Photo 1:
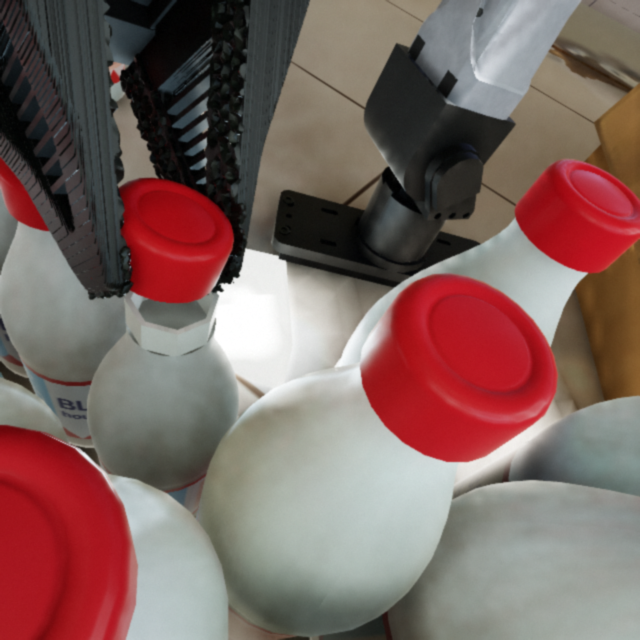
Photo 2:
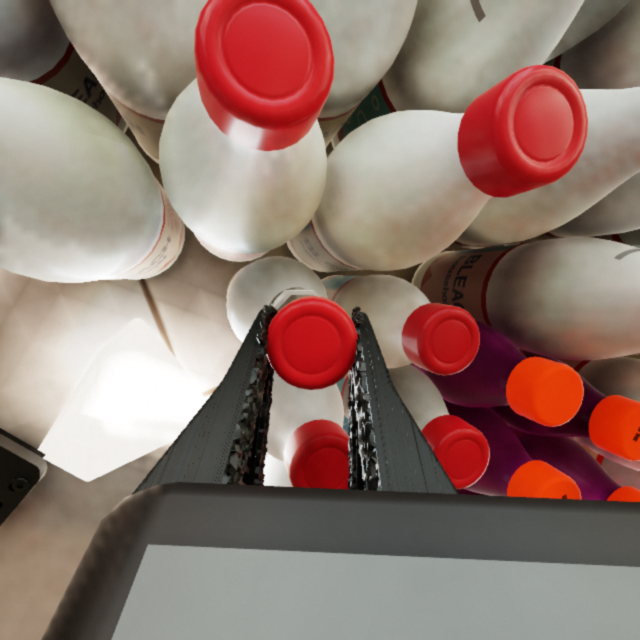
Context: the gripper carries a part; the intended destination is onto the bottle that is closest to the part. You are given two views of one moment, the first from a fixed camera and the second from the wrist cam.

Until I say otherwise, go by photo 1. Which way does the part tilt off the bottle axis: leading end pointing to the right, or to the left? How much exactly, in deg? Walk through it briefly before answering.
Leading end at [161, 258]
10 mm back along its center line: [172, 229]
If it were straight, that would be at [162, 229]
The difference has a component of 10.6 px to the right
At about 4.49 px/mm, that's 10.6 / 4.49 = 2.4 mm
Its back end leans asin(2.4 / 10) = 14° that way, so its leading end points to the left
So: left, 14°
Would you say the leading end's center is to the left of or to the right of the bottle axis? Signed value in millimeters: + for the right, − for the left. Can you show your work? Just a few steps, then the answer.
Leading end at [161, 258], bottle at [173, 297]
Gap along the axis ≈ 10.8 mm
Pushed straight on, it lands at [160, 286]
Its miss has a component of 13.6 px to the left
Scale that way ≈ 3.94 px/mm
Offset = 13.6 / 3.94 = 3.5 mm
So: -3.5
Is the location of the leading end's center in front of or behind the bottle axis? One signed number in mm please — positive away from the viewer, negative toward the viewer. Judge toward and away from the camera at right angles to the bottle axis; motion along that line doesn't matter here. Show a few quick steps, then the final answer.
Photo 1: leading end at [161, 258], bottle at [173, 297]
Photo 2: leading end at [312, 338], bottle at [302, 321]
Let g be the gap along the axis, d the offset away from photo 1's camera, and s the offset to the right in photo 1
s ≈ -3.5 mm
In photo 1 it looks 9.4 mm out along the axis: 0.62 g + 0.79 d + 0.02 s = 9.4
In photo 2 it looks 3.3 mm across the axis (down is positive): 1.0 d + 0.05 s = 3.3
Solving: g = 10.8 mm, d = 3.5 mm
So: +3.5
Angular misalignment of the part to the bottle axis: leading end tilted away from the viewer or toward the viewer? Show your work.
If it were straight, the part would be seen about 43° from end-on
It's seen about 49° from end-on
Its back end leans 49 - 43 = 6° away from the viewer, so its leading end points toward the viewer
So: toward
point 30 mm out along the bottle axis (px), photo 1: [179, 211]
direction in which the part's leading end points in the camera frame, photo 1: [-0.49, 0.63, 0.61]
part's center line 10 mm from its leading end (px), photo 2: [311, 343]
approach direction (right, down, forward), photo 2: [-0.25, -0.12, 0.96]
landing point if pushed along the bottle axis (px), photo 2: [306, 334]
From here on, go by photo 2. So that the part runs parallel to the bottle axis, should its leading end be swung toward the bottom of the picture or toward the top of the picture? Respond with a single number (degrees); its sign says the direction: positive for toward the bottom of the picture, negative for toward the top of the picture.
-2
